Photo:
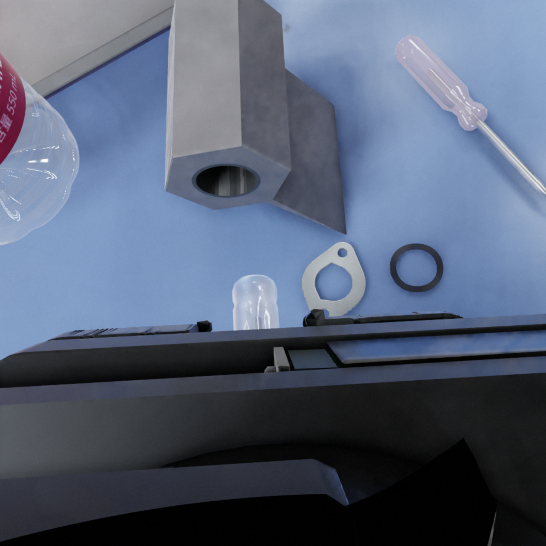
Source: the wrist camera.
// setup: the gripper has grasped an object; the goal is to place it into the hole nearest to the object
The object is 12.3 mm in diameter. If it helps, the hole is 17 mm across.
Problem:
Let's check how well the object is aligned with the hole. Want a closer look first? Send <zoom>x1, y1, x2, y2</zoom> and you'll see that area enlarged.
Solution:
<zoom>80, 120, 350, 390</zoom>
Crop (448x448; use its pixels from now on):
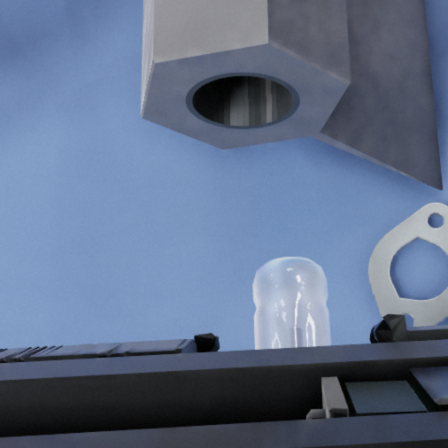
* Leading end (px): (288, 260)
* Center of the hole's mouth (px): (243, 102)
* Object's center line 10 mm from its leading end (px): (291, 318)
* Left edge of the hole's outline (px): (192, 103)
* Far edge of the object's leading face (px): (288, 270)
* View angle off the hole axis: 61°
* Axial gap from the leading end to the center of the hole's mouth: 26.2 mm
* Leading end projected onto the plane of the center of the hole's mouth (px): (284, 121)

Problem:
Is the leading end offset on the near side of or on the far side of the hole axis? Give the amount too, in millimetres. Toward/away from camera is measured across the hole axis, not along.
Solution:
Far side, 6.9 mm

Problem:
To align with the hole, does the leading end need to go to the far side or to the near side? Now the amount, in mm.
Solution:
Near side, 6.9 mm
